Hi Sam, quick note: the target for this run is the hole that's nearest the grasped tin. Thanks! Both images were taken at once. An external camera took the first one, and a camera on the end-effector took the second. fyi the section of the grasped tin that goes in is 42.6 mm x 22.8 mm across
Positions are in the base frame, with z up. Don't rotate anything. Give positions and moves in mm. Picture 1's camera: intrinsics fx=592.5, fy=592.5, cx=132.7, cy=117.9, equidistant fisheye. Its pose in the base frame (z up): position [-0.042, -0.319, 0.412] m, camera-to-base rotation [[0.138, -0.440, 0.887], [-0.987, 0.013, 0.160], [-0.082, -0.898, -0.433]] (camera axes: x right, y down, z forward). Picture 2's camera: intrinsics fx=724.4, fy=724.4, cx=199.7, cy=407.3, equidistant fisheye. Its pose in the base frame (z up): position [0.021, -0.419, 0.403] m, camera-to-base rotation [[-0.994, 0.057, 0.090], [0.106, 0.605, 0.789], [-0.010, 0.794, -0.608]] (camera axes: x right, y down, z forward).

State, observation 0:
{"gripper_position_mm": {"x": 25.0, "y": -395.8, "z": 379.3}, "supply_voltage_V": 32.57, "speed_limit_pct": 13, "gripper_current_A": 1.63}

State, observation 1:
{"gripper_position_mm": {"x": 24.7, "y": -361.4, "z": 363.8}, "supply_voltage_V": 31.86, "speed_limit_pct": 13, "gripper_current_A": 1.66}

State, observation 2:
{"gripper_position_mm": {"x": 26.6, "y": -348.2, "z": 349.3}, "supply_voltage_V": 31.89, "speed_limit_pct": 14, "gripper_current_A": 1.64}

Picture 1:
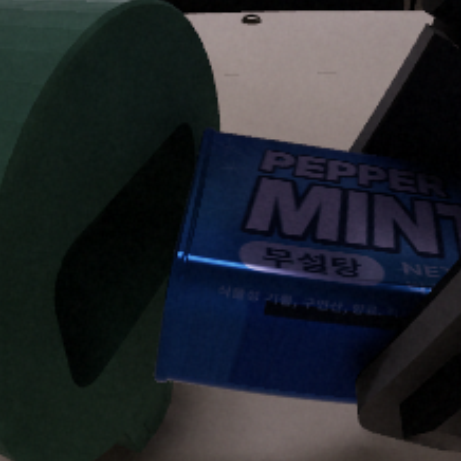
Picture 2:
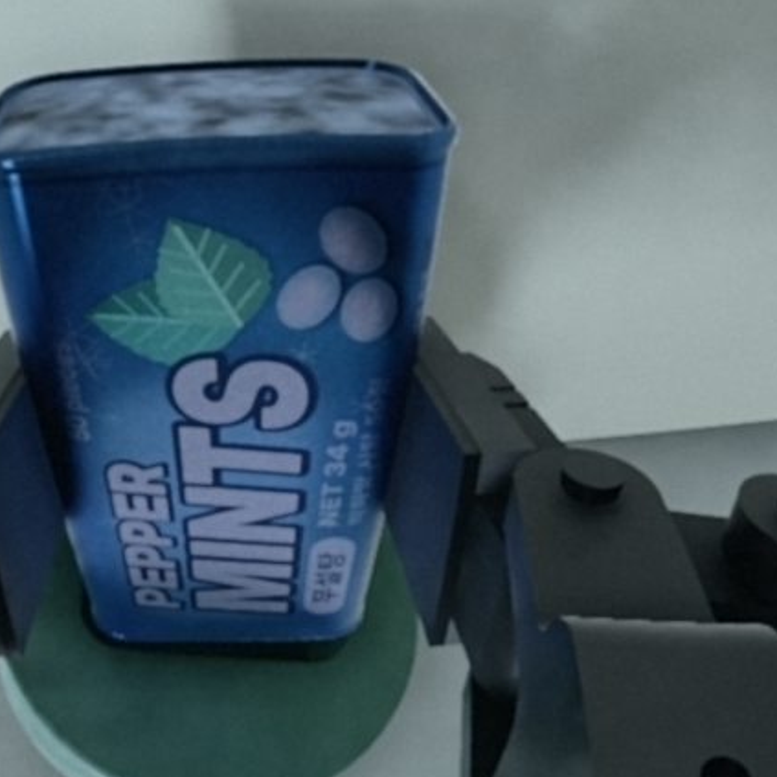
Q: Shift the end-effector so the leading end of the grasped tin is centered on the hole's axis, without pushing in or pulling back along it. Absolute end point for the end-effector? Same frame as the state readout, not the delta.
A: {"x": 26.1, "y": -348.0, "z": 347.0}
